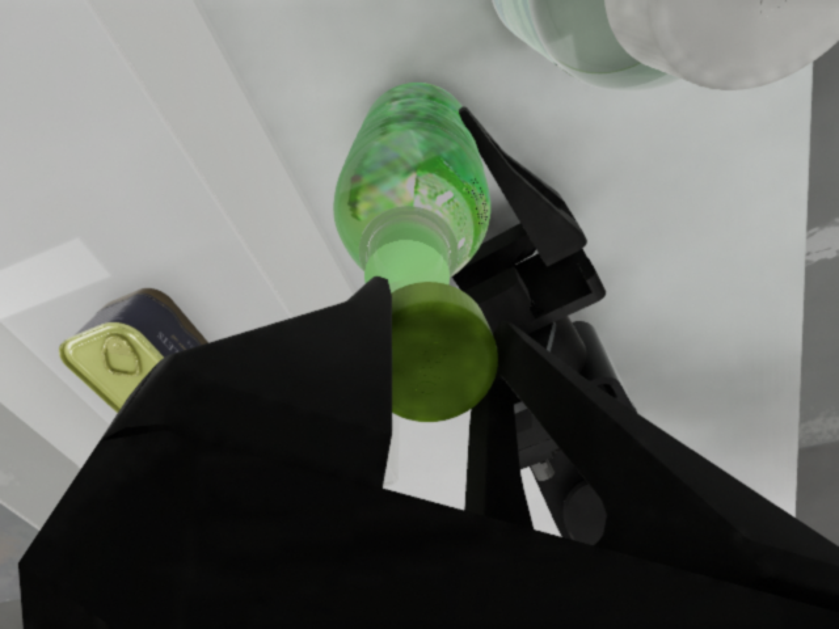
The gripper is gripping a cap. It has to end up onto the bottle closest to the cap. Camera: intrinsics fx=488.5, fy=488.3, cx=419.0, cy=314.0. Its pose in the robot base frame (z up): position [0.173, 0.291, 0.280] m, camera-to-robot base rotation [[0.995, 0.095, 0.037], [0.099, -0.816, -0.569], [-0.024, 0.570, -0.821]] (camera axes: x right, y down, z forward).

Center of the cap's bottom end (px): (426, 341)
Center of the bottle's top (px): (406, 278)
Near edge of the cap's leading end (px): (429, 281)
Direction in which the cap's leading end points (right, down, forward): [-0.07, -0.38, 0.92]
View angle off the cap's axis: 26°
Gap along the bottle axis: 32.9 mm
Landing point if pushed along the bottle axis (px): (428, 273)
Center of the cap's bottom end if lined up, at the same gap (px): (400, 347)
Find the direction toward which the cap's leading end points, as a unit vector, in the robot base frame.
[-0.07, -0.23, -0.97]
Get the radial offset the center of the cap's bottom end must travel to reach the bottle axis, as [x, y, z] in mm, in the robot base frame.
[-6.1, -2.6, 0.0]
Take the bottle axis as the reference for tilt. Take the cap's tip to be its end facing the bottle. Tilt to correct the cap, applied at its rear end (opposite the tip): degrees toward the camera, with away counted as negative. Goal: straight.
-13°
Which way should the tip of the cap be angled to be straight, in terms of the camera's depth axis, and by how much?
Toward the camera, 13°
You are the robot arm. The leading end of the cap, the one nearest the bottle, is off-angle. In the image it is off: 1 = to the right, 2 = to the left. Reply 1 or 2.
2
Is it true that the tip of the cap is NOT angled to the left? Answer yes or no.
no
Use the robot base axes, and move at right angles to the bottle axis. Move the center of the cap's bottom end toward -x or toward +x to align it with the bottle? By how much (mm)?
-x, 6.1 mm
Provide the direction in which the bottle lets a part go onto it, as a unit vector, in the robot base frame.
[0.00, 0.00, -1.00]
